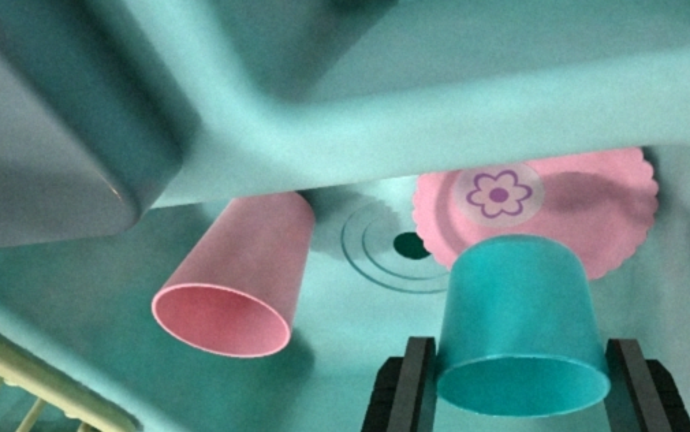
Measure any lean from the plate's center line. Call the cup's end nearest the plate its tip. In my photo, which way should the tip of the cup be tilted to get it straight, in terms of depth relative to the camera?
Away from the camera
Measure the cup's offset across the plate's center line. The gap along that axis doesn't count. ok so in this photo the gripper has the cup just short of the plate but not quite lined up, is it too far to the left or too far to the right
too far to the left
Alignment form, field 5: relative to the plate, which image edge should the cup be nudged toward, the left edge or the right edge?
Right edge
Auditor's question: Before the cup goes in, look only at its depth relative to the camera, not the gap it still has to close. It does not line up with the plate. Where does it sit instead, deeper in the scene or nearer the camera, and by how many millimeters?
Nearer the camera, 4.1 mm
